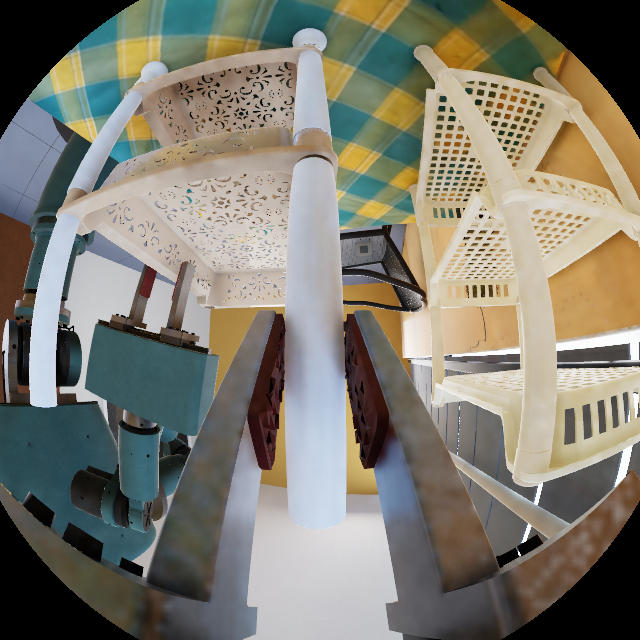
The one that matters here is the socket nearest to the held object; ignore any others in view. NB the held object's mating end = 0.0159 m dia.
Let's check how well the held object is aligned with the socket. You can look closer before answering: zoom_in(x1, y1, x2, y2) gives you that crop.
zoom_in(210, 90, 440, 320)
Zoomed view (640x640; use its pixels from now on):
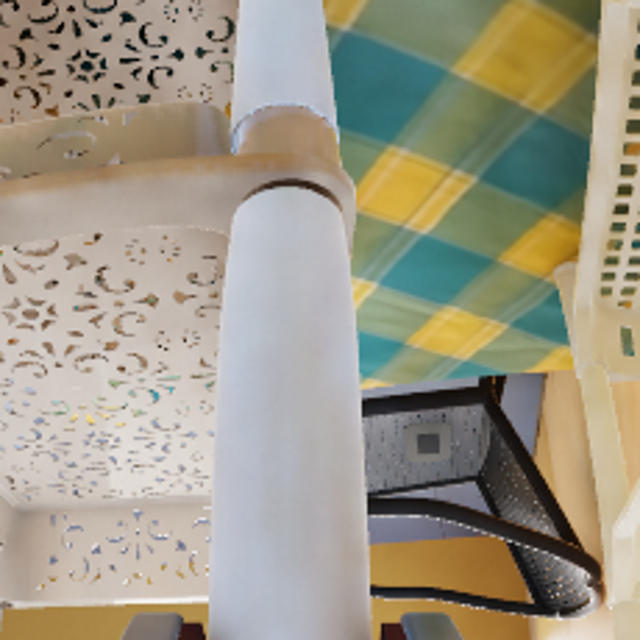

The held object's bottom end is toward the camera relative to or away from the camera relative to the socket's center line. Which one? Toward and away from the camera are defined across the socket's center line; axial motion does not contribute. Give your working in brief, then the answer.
Leading end at (287, 223), socket at (289, 215)
Gap along the axis ≈ 10.2 mm
Pushed straight in, it lands at (287, 175)
Its miss has a component of 39.5 px toward the camera
Scale that way ≈ 4.48 px/mm
Offset = 39.5 / 4.48 = 8.8 mm
Answer: toward

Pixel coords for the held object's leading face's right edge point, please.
(343, 223)

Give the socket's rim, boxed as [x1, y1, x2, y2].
[236, 179, 342, 248]

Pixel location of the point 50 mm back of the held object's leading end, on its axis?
(289, 568)

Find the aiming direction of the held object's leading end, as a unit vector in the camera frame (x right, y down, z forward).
[-0.01, -0.98, 0.18]

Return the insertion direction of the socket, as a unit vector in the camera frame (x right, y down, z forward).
[-0.02, -0.99, 0.17]

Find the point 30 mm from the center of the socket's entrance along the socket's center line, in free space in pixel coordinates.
(292, 372)

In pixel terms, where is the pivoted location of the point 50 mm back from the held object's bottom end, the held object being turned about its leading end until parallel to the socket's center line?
(292, 569)

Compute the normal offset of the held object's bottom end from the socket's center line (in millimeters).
8.8 mm
